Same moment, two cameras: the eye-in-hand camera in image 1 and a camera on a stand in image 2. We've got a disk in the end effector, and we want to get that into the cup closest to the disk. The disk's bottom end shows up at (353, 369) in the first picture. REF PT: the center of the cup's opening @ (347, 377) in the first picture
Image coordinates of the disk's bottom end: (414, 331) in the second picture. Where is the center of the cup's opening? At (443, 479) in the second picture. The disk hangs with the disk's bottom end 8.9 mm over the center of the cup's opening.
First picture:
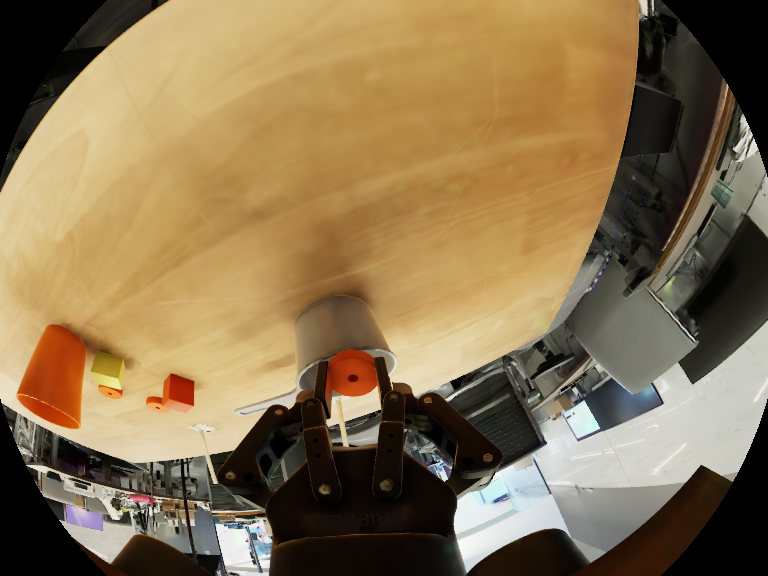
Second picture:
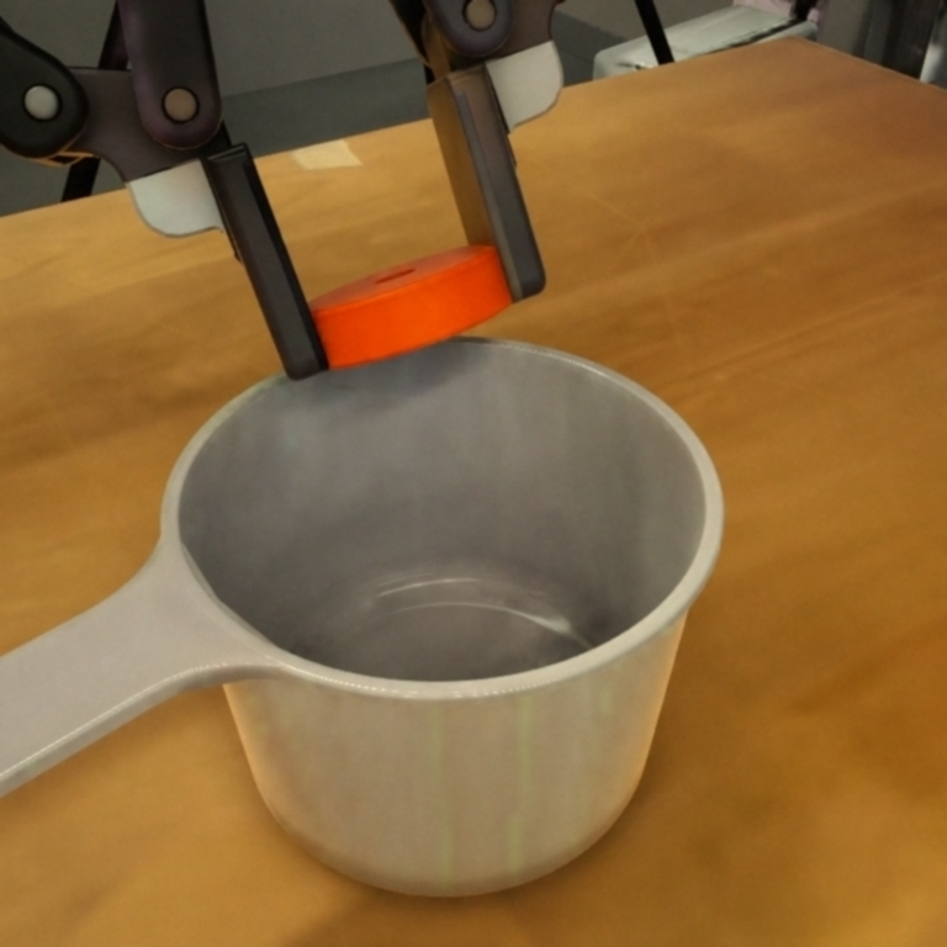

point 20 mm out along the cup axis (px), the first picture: (354, 398)
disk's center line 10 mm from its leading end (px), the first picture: (353, 378)
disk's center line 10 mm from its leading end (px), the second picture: (395, 276)
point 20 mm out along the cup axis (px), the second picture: (440, 372)
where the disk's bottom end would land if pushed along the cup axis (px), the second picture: (416, 374)
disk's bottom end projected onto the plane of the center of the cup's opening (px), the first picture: (349, 359)
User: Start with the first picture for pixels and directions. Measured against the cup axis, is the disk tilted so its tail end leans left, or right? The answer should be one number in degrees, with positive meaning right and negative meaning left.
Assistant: -10
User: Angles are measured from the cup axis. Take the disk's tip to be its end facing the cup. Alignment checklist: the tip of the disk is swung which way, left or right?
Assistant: right
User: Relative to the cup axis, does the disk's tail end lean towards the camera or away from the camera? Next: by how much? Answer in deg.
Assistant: towards, 26°
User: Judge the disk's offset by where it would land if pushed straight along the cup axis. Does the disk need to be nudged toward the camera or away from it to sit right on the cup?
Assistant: Away from it
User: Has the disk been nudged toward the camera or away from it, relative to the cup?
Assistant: Toward it
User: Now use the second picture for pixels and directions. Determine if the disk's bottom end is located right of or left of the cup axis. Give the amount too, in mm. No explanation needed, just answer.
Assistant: left, 3.9 mm
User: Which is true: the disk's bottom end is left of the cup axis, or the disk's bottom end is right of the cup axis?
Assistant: left
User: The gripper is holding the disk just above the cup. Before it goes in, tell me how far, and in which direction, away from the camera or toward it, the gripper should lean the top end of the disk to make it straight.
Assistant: 22 degrees, toward the camera
